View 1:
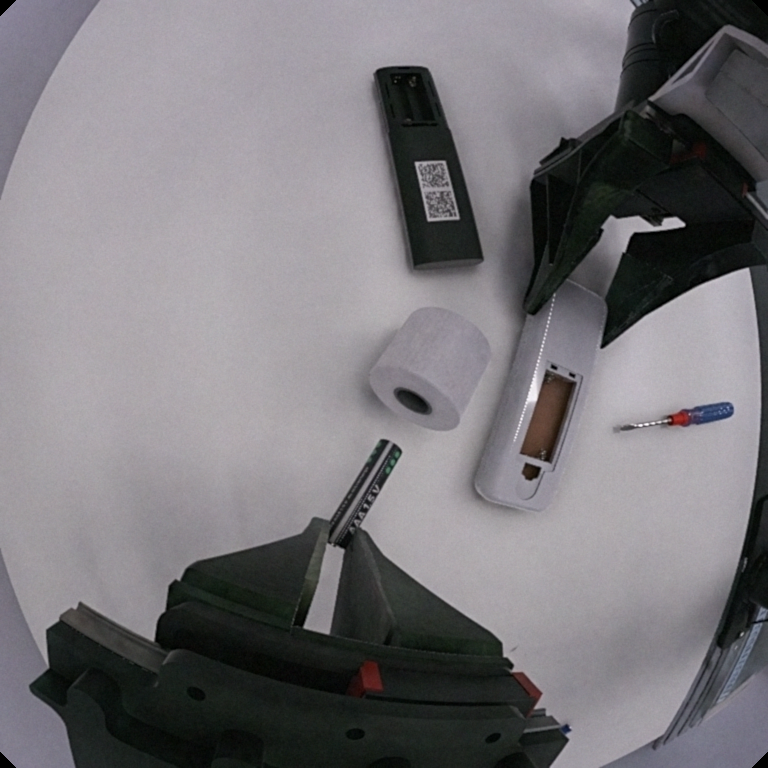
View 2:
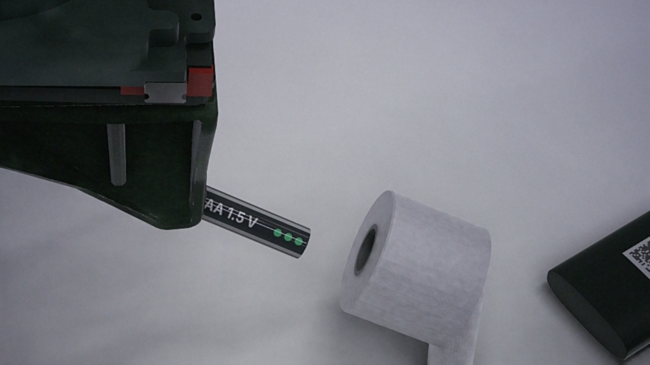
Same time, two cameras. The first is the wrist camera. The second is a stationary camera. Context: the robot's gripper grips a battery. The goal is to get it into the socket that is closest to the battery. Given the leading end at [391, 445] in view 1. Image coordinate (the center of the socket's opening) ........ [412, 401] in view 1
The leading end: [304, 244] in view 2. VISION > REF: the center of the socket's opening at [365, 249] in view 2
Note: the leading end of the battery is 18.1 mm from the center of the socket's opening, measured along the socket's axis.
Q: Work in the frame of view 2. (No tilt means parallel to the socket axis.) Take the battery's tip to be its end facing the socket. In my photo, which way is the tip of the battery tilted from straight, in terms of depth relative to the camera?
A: Away from the camera
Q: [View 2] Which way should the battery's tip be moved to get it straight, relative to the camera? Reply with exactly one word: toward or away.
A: toward
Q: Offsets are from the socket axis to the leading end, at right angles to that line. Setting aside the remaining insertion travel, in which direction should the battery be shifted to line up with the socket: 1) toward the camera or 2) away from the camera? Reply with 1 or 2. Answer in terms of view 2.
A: 1
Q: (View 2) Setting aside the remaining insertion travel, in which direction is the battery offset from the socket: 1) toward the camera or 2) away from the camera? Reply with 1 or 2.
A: 2
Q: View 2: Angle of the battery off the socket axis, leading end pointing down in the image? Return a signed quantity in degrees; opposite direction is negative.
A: 1
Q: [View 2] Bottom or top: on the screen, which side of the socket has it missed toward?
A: bottom
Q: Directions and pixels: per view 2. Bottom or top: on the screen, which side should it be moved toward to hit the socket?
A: top
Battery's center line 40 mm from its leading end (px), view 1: [337, 535]
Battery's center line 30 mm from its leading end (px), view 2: [215, 207]
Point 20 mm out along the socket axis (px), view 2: [306, 226]
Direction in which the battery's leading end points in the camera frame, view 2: [0.90, 0.39, 0.22]
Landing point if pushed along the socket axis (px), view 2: [358, 264]
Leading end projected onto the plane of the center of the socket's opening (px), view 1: [413, 408]
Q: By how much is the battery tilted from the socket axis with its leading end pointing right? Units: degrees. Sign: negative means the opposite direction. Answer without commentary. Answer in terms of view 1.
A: -1
